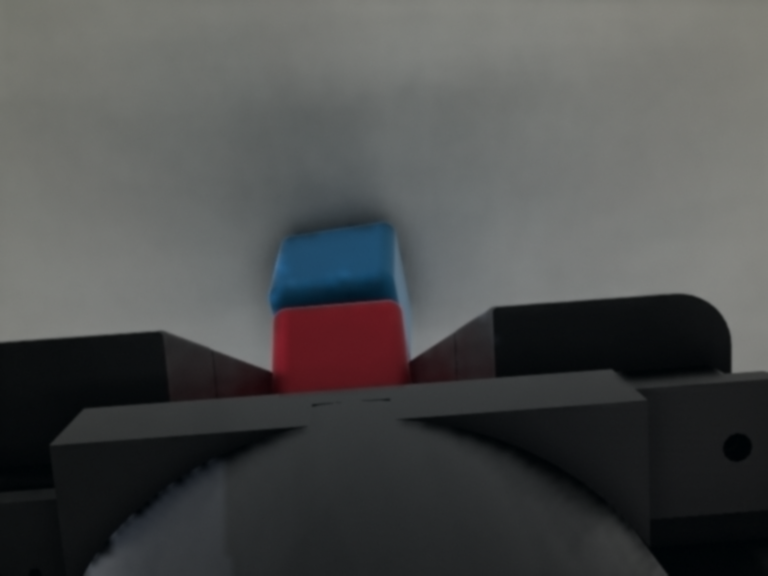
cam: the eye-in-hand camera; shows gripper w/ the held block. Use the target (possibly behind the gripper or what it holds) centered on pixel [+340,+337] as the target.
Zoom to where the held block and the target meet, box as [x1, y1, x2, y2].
[200, 230, 460, 490]
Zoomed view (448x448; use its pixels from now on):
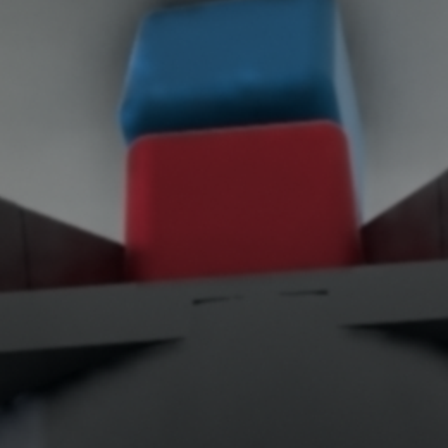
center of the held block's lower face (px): [243, 200]
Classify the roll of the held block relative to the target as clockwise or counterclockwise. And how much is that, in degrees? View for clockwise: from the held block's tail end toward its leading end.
8° clockwise
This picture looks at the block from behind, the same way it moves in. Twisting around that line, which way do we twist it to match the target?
Counterclockwise.
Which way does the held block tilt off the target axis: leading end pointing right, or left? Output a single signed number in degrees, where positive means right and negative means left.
-7
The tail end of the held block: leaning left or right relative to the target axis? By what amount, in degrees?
7° right
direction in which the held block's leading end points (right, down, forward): [-0.07, -0.66, 0.74]
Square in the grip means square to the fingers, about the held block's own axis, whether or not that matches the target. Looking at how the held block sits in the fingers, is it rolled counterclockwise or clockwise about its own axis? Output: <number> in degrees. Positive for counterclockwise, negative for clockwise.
1
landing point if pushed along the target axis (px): [246, 174]
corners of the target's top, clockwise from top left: [115, 114], [326, 84], [361, 253], [163, 279]
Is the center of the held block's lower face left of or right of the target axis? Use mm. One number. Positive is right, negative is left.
0
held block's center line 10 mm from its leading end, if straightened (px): [238, 251]
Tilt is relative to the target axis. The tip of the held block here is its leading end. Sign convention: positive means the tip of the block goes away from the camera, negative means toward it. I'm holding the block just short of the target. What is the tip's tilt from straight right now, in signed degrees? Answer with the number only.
-10
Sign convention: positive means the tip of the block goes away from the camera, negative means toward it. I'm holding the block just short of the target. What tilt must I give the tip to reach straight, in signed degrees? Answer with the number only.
10
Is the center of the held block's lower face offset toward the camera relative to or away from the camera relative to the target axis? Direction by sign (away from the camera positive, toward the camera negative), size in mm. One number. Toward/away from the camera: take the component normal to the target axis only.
-2
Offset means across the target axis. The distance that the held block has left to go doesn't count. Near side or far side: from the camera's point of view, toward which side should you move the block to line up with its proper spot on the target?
Far side
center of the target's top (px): [241, 185]
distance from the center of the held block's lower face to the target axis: 2 mm
